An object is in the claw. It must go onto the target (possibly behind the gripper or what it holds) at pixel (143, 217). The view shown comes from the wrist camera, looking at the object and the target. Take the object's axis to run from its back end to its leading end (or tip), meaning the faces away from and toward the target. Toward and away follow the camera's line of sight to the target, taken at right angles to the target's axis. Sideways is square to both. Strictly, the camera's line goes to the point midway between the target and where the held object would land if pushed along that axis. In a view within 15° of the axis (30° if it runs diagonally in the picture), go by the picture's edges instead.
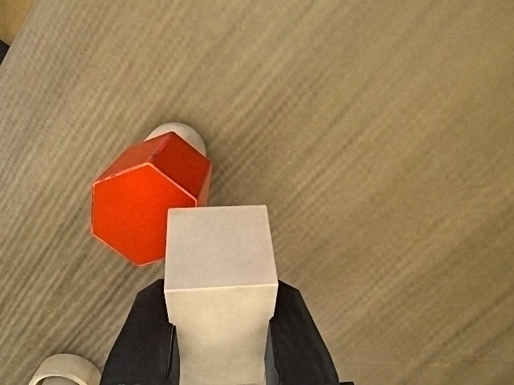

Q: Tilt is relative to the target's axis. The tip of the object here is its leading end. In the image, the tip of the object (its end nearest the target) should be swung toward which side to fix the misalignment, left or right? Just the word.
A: right
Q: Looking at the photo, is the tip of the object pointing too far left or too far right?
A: It's pointing too far left.
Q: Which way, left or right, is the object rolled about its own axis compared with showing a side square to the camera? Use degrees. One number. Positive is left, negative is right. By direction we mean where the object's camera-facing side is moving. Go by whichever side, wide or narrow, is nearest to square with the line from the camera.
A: -1
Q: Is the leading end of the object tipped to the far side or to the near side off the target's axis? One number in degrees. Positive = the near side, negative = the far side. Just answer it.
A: +17
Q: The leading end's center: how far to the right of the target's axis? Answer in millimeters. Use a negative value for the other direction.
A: +31.6
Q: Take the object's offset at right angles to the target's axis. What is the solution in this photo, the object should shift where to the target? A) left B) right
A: A
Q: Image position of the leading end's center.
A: (218, 267)
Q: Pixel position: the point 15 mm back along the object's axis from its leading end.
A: (220, 305)
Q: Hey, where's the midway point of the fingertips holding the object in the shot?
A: (221, 302)
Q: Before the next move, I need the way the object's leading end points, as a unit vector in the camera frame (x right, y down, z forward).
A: [-0.10, -0.70, 0.70]
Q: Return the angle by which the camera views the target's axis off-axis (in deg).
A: 31°
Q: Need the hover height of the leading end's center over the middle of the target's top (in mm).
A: 14.8 mm
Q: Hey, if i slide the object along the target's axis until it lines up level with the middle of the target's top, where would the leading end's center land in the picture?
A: (223, 245)
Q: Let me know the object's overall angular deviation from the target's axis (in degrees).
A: 23°
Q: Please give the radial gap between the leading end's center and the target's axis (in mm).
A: 31.7 mm
